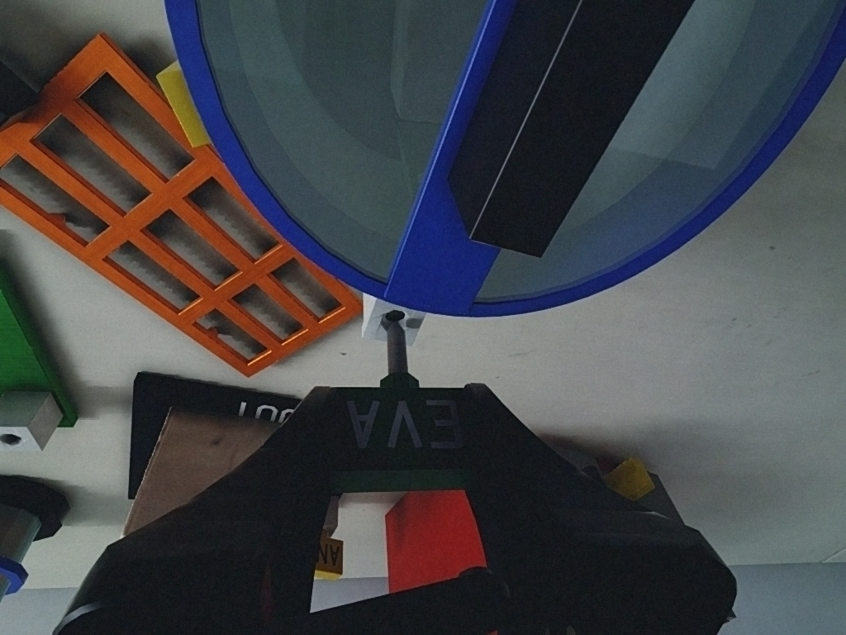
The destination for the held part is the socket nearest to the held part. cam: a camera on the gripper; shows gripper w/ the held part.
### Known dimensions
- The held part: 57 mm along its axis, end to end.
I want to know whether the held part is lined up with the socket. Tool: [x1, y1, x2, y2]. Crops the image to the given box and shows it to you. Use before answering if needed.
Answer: [320, 290, 420, 390]
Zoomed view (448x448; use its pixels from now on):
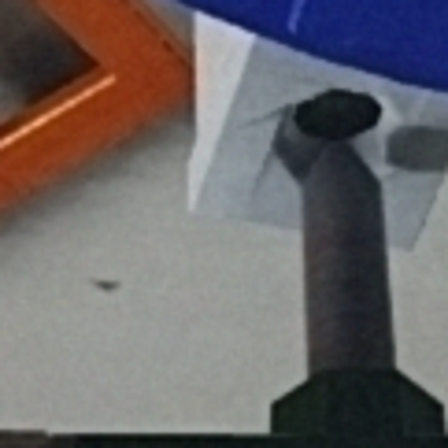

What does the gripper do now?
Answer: It's lined up and straight, so guide it straight in.
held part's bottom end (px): (338, 149)
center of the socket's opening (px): (341, 138)
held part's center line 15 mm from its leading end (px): (347, 291)
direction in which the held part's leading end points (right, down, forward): [-0.08, -0.64, 0.76]
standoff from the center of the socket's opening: 1 mm
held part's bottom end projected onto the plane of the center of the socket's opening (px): (338, 143)
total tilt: 2 deg
